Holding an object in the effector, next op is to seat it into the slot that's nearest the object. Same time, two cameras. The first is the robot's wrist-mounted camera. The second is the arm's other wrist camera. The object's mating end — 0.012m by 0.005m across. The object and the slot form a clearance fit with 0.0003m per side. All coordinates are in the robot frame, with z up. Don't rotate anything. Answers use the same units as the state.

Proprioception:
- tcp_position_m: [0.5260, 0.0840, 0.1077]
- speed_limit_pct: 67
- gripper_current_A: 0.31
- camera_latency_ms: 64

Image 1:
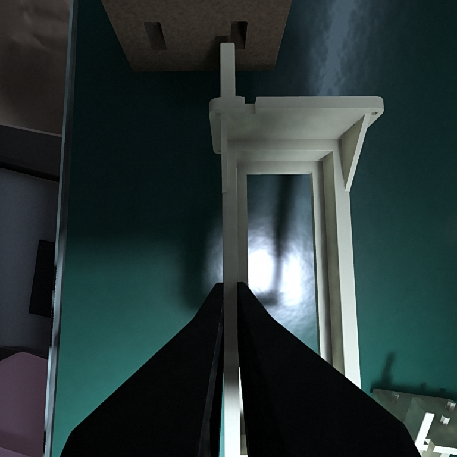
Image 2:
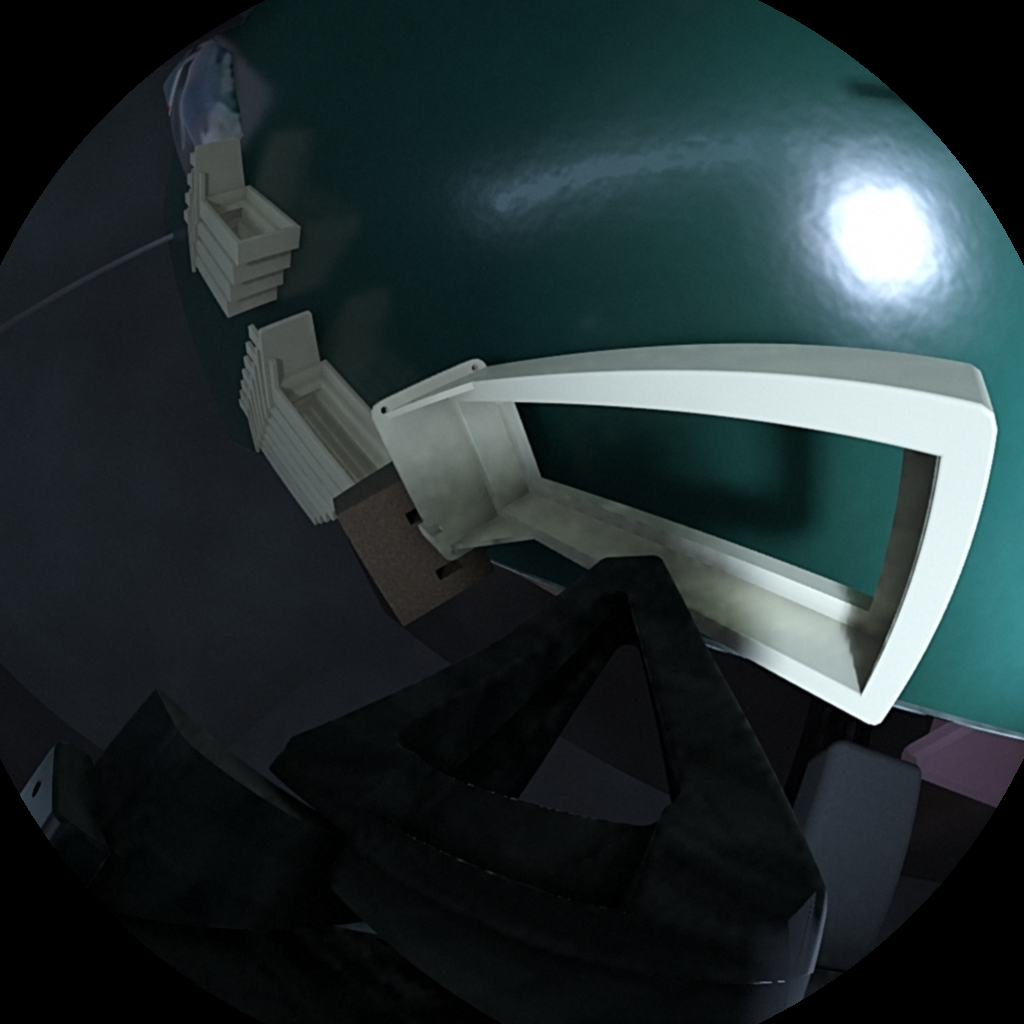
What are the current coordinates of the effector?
[0.5260, 0.0840, 0.1077]
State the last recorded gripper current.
0.31 A
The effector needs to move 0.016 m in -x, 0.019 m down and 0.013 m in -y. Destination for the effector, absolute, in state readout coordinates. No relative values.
[0.5100, 0.0710, 0.0887]
